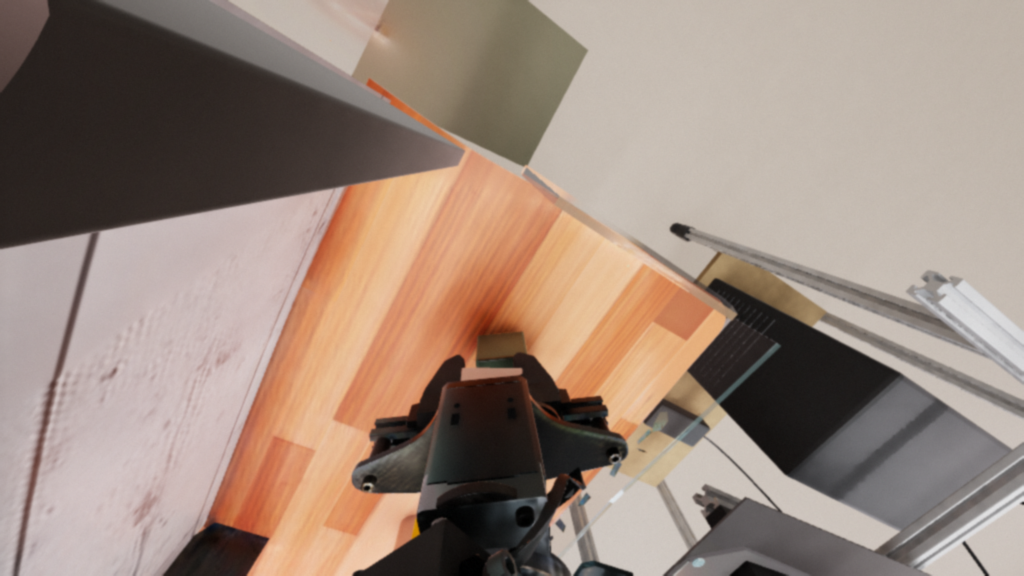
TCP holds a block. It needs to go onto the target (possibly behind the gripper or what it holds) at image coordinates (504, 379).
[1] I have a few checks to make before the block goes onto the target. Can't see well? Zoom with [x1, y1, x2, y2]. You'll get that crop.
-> [410, 290, 570, 450]
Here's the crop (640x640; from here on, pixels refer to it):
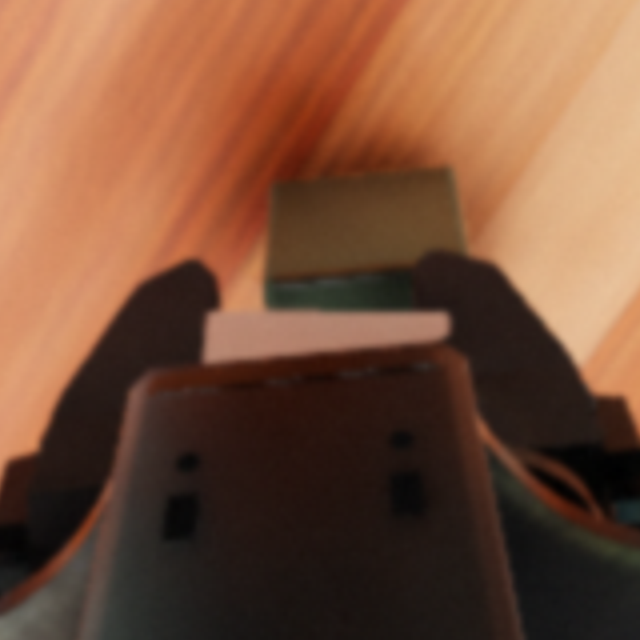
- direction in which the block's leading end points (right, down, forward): [-0.07, -0.37, 0.93]
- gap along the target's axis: 20 mm
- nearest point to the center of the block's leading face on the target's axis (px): (382, 451)
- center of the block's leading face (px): (324, 404)
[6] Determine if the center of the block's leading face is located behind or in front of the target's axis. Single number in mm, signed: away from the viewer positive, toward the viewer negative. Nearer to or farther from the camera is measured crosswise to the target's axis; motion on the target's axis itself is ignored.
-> -8
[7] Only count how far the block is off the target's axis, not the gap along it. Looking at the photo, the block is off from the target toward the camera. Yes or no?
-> Yes
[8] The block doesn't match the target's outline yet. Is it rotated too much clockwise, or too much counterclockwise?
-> It's rotated too much clockwise.
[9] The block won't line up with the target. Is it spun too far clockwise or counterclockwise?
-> It's spun 8° too far clockwise.
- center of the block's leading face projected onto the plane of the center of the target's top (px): (323, 314)
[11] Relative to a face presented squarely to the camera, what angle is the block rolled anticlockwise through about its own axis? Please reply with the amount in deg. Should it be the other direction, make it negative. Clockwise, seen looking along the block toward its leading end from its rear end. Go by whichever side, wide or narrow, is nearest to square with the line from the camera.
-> -3
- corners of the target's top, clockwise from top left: (260, 282), (474, 261), (485, 430), (282, 451)
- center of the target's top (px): (376, 358)
